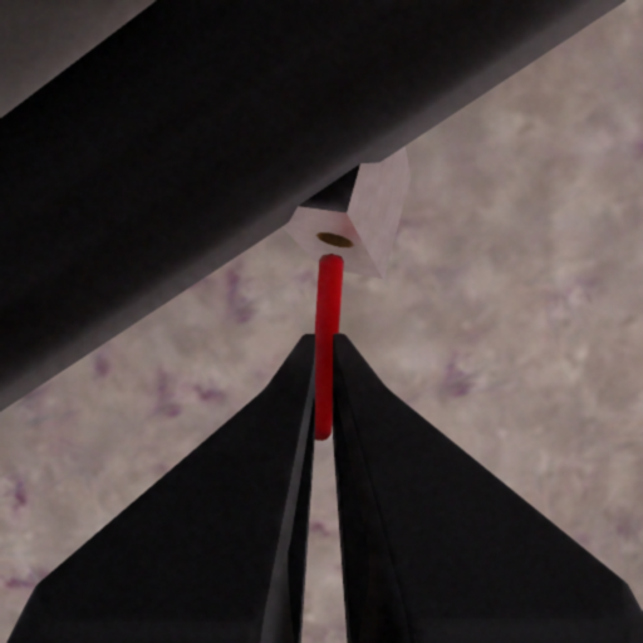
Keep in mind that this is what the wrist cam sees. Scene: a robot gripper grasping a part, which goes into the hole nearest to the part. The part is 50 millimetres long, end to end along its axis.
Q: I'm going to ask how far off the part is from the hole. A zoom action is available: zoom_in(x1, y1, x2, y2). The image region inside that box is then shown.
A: zoom_in(190, 210, 370, 390)
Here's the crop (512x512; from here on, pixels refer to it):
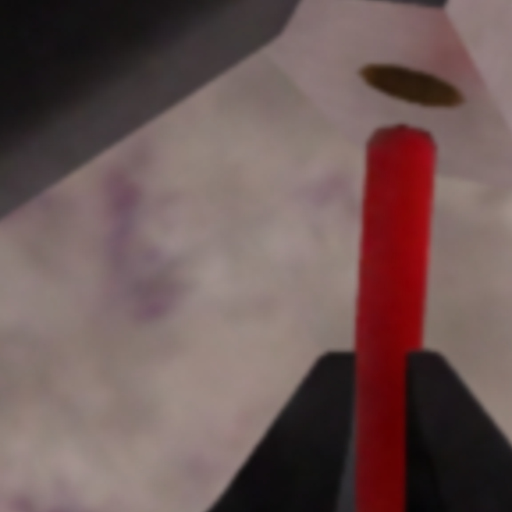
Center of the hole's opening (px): [411, 86]
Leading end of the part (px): [403, 124]
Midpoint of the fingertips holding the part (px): [380, 403]
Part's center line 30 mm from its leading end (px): [381, 449]
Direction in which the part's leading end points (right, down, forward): [0.06, -0.99, -0.15]
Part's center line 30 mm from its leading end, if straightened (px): [311, 450]
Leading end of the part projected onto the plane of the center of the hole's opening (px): [411, 96]

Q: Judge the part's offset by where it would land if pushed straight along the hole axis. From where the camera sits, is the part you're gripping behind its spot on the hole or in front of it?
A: Behind

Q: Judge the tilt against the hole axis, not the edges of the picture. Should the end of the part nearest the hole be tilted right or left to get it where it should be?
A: right

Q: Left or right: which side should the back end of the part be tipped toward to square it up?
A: Left

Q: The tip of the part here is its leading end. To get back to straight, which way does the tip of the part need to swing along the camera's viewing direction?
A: Away from the camera

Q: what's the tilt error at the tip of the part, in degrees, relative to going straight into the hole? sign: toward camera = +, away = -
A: +15°
